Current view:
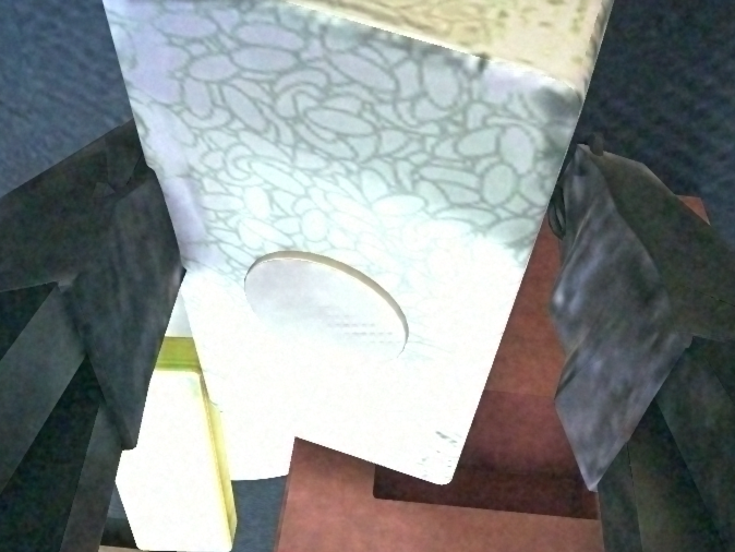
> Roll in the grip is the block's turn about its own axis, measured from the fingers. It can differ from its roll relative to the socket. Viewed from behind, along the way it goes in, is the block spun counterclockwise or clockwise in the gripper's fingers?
clockwise

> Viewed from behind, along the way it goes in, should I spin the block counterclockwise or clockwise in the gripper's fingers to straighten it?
counterclockwise

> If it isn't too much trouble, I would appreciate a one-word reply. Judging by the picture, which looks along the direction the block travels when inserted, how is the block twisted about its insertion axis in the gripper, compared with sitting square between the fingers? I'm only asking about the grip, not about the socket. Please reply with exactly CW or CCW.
CW

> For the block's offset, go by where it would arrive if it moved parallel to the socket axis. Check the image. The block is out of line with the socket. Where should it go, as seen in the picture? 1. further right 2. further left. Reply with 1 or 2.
1

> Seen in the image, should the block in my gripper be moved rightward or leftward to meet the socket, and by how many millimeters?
Rightward, 23.7 mm

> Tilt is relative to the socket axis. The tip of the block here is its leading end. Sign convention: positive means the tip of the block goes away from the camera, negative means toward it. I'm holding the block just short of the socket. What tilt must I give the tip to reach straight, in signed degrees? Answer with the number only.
-11

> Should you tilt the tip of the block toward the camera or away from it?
toward

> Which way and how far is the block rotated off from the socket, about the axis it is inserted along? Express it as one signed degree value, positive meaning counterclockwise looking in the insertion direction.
-14°

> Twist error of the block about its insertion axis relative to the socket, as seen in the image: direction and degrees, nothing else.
clockwise 14°
